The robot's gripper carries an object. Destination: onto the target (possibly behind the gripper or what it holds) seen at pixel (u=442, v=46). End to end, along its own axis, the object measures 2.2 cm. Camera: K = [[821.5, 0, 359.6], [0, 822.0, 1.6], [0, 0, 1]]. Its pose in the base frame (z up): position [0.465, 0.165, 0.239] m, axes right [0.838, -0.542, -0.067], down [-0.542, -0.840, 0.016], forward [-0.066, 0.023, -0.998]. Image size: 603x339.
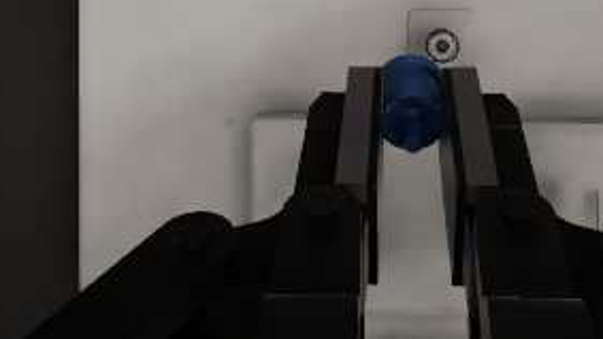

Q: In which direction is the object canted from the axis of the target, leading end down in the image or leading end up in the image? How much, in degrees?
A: 26 degrees up

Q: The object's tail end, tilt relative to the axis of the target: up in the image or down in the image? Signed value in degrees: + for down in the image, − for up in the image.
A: 26

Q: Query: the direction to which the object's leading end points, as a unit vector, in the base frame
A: [0.22, 0.38, -0.90]

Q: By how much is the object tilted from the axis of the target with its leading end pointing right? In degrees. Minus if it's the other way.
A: -1

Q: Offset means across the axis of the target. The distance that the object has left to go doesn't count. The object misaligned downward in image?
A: Yes

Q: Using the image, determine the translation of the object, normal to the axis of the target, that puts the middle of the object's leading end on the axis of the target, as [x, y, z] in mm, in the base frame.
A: [9.4, -0.1, 0.0]

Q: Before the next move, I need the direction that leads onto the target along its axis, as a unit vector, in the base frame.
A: [0.00, 0.00, -1.00]
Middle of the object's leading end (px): (410, 82)
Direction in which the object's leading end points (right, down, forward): [0.04, -0.45, 0.89]

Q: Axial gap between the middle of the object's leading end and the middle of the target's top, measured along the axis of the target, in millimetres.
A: Unclear from nearly end-on: roughly 19 to 41 mm. A look from the side would help.
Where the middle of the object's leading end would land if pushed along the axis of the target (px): (411, 66)
